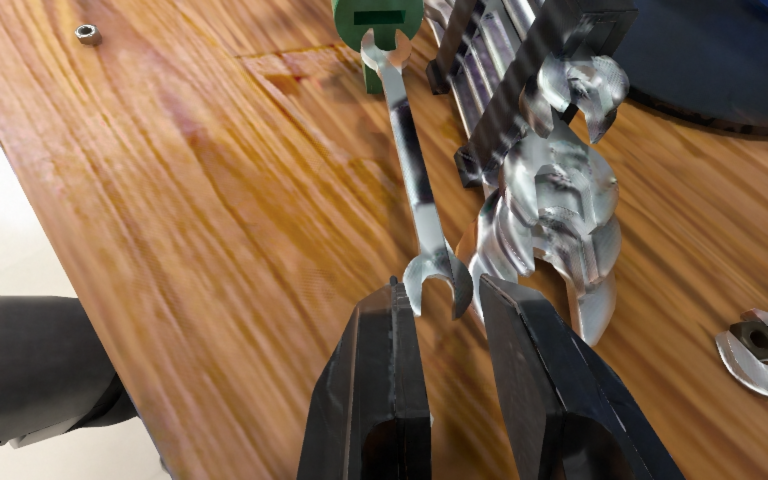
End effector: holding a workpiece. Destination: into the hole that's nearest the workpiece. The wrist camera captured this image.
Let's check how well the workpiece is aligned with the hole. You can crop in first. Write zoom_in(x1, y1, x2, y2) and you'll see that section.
zoom_in(310, 0, 520, 210)
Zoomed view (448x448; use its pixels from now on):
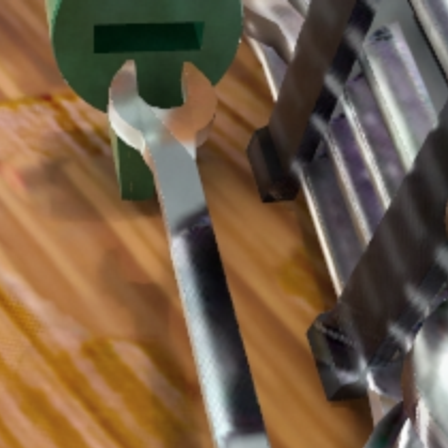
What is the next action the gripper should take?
Swing the workpiece's rear end 6° towards the camera, pivoting on its leading end. Then guide it straight in.
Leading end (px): [155, 68]
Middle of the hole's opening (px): [148, 37]
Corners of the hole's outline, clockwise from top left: [93, 24], [204, 21], [200, 50], [93, 53]
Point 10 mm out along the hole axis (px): [157, 77]
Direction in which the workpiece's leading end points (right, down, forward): [-0.17, -0.92, 0.35]
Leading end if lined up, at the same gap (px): [155, 69]
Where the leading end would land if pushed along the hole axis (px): [147, 37]
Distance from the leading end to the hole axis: 0.2 mm
